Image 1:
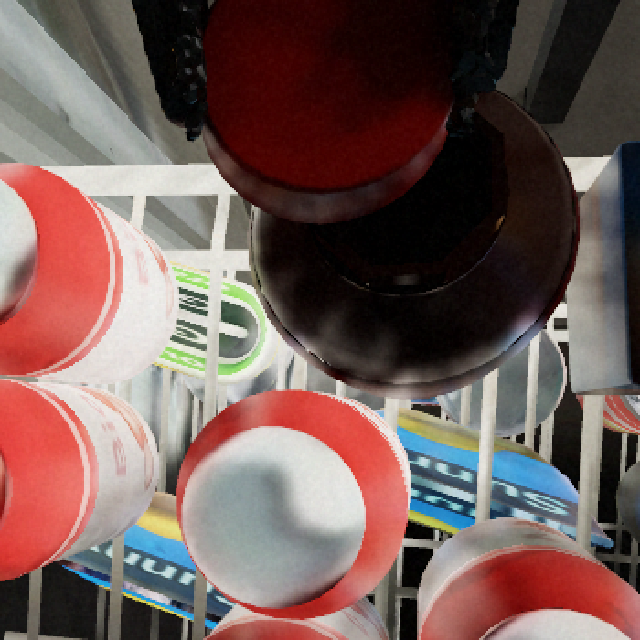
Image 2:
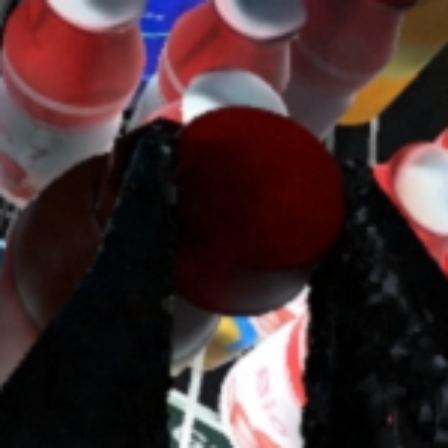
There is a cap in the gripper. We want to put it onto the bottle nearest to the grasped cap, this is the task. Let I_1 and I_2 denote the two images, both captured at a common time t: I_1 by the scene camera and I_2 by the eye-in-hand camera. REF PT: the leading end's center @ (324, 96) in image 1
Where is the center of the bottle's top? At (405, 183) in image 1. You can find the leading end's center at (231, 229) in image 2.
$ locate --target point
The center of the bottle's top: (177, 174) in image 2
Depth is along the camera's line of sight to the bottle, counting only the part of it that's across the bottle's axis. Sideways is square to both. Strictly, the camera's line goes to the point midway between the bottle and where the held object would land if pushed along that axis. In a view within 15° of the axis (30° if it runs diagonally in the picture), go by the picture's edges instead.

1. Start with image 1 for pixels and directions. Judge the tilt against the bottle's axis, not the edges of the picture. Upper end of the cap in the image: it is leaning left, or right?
right
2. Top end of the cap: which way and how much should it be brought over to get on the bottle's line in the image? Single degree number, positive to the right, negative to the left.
-5°
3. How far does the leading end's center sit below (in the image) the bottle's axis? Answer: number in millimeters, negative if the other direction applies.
-10.4
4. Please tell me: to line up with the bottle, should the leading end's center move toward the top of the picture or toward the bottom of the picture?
Down
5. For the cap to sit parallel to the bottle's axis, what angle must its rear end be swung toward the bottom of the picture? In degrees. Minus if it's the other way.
-1
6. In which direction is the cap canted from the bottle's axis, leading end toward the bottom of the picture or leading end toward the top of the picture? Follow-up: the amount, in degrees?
1° up
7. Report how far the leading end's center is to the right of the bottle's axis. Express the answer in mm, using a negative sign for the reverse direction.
-9.6
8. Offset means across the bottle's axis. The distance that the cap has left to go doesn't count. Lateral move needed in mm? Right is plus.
9.6 mm
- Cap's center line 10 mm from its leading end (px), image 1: (325, 75)
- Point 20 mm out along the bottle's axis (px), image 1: (403, 148)
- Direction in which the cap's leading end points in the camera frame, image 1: [0.22, -0.04, 0.98]
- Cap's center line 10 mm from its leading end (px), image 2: (249, 199)
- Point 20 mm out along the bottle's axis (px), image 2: (215, 112)
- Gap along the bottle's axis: 4.5 mm
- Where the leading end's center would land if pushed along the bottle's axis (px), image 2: (222, 240)
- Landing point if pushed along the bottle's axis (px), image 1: (326, 106)
